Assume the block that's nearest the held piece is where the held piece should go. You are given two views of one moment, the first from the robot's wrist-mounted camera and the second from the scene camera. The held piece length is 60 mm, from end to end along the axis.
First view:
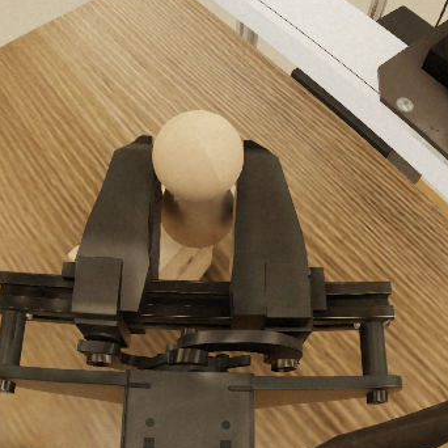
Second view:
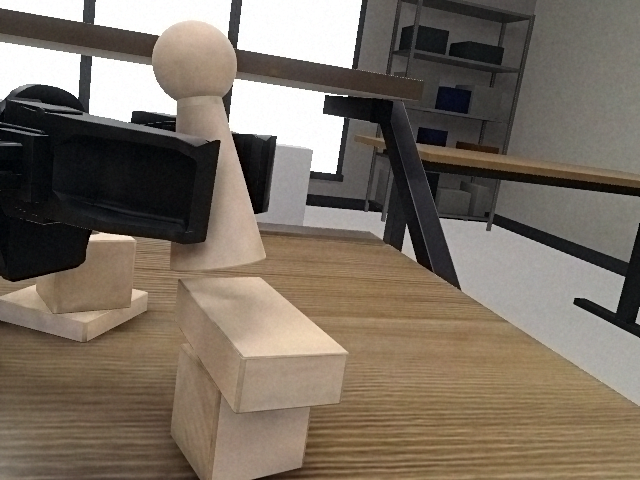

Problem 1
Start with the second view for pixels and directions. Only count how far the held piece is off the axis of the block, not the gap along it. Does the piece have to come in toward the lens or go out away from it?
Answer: out
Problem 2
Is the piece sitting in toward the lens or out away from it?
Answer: in
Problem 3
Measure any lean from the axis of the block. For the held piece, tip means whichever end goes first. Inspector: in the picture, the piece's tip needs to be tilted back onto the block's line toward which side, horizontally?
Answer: Left
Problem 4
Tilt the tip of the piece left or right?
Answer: Left
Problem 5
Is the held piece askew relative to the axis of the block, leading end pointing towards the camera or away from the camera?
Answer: Towards
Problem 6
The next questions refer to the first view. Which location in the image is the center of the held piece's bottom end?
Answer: (197, 210)
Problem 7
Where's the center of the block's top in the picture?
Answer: (156, 220)
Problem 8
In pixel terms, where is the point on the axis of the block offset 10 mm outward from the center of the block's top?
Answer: (154, 206)
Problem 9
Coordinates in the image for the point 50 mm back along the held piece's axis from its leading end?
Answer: (198, 156)
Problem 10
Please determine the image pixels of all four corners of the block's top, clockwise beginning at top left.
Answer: (65, 254), (183, 145), (242, 186), (124, 308)
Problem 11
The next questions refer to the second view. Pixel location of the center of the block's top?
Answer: (253, 310)
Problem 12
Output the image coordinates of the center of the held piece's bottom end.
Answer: (218, 263)
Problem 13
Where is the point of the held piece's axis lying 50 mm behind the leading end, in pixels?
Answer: (195, 64)
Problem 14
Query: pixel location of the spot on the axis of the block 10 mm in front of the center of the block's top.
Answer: (258, 276)
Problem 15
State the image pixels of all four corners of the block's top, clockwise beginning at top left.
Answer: (176, 277), (260, 277), (351, 352), (243, 359)
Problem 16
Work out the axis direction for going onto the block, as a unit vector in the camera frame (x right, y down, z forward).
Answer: [-0.14, 0.97, 0.21]
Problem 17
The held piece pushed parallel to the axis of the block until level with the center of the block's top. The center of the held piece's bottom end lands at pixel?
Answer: (212, 319)
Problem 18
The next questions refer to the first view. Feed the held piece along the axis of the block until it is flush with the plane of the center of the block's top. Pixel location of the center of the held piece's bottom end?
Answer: (197, 232)
